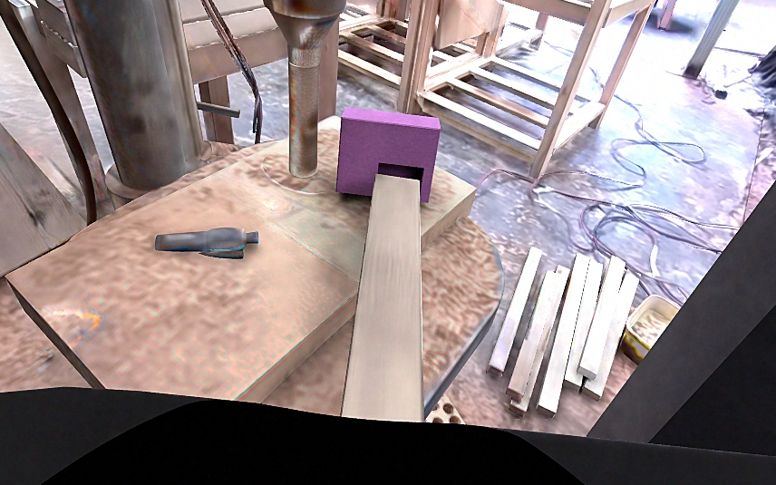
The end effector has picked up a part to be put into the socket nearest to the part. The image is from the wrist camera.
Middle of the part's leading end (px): (395, 186)
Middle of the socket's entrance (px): (399, 177)
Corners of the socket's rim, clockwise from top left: (378, 162), (424, 168), (420, 192), (375, 186)
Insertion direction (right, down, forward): [0.06, -0.42, 0.91]
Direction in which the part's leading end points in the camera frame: [0.06, -0.51, 0.86]
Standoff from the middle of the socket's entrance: 21.3 mm
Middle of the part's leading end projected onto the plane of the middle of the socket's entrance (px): (396, 173)
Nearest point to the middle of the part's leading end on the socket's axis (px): (399, 191)
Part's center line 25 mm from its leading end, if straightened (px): (394, 205)
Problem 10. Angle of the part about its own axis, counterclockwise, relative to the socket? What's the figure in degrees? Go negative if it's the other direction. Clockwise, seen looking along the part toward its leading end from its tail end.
-2.2
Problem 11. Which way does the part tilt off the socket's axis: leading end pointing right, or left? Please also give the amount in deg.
0.2° right
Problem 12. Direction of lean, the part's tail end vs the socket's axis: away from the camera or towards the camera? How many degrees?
5.8° away
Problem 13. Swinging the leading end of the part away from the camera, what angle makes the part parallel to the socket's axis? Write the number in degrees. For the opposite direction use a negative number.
5.8
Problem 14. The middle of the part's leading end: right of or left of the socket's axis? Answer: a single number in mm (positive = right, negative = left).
-2.3
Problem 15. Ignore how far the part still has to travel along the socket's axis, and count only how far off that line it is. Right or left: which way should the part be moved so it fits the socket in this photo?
right
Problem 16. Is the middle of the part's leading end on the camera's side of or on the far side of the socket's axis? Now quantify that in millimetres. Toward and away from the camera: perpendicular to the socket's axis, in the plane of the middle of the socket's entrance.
2.9 mm to the camera's side
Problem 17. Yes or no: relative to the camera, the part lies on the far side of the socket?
No
